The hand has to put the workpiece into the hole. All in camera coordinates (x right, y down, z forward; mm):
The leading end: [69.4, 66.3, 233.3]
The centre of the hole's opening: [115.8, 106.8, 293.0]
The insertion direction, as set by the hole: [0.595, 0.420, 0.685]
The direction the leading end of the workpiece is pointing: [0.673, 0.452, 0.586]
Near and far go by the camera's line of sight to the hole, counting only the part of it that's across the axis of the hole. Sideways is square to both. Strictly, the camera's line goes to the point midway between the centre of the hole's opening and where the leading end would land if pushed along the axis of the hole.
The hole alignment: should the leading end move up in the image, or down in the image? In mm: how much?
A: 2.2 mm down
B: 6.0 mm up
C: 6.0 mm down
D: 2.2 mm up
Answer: C
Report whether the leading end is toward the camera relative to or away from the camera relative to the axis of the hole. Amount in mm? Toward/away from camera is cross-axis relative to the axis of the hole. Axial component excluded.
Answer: Toward, 2.5 mm
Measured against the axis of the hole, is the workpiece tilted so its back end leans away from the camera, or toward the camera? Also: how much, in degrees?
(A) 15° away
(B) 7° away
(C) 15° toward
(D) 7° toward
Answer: B
